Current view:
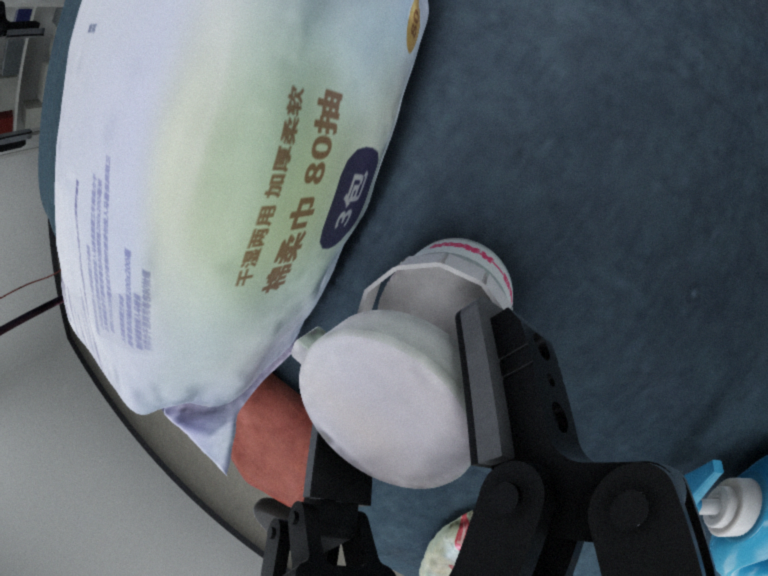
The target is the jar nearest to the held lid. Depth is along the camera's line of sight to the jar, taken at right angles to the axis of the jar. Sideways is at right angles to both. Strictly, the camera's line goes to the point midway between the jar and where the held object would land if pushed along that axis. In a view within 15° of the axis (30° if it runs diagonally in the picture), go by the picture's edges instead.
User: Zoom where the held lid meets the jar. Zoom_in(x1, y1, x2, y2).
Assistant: zoom_in(240, 210, 550, 520)
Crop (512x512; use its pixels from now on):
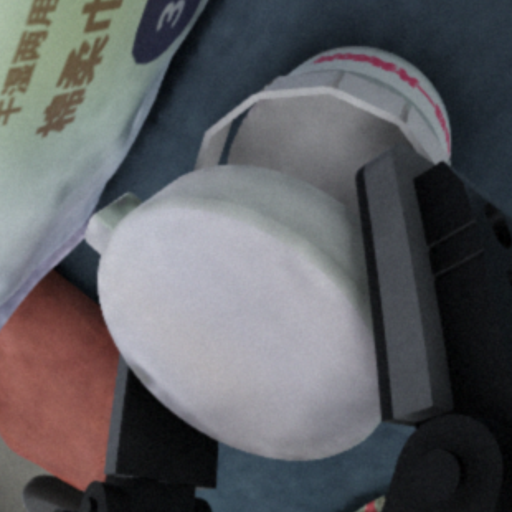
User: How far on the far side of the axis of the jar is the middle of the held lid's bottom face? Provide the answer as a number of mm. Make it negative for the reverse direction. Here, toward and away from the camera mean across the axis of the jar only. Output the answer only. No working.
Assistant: 10.3
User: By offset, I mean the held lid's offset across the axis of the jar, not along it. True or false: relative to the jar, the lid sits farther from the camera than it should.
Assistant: True
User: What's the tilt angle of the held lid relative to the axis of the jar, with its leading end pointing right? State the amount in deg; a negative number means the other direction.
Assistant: 5
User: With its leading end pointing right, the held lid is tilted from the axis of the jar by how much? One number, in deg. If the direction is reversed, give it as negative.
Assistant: 5
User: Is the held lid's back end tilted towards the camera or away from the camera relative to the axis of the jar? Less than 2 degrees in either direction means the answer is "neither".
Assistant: away
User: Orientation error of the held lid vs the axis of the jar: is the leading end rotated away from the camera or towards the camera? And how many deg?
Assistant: 3 degrees towards
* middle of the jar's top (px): x=313, y=219
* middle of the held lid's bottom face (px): x=264, y=303
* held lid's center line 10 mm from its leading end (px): x=237, y=338
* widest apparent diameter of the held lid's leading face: 300 px
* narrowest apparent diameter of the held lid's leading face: 212 px
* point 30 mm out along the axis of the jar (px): x=255, y=319
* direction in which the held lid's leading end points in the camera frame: [0.48, -0.34, 0.81]
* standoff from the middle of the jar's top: 15.1 mm
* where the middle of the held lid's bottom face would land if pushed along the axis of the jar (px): x=291, y=257
